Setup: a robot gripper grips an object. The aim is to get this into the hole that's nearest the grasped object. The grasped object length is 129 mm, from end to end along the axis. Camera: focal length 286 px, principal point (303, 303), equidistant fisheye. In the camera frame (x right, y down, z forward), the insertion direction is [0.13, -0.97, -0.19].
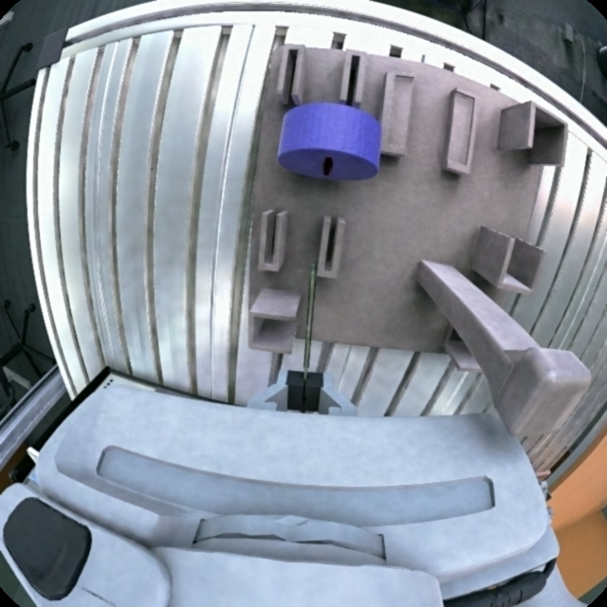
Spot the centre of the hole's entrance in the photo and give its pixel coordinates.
(327, 167)

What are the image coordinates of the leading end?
(313, 270)

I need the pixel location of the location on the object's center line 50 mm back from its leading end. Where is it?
(307, 353)

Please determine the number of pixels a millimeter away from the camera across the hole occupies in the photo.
0.5

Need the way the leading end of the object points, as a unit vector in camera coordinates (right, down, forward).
[0.06, -0.93, -0.36]

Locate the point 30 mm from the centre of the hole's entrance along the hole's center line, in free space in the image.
(320, 222)

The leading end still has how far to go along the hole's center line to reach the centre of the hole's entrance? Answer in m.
0.0550 m

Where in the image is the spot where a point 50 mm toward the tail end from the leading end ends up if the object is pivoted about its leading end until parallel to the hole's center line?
(301, 359)

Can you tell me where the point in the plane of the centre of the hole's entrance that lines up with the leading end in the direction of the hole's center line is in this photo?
(326, 168)

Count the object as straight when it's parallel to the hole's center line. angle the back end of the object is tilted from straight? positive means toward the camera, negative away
-10°

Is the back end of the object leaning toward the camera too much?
No

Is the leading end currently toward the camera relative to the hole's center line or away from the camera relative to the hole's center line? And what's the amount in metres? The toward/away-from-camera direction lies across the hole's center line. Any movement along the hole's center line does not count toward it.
away, 0.0018 m

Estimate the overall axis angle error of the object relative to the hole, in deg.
11 deg

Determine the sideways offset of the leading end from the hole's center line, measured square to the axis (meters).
0.0018 m
